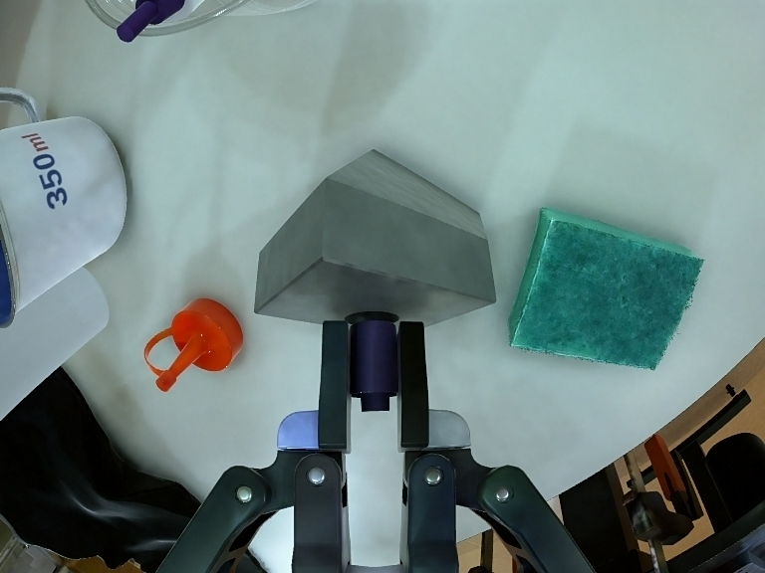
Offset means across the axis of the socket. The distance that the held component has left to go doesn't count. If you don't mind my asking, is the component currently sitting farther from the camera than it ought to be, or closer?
closer
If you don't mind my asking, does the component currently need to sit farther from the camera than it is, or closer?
farther
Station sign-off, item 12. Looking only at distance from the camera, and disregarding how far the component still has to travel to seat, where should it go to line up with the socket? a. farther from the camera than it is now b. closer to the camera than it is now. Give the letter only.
a
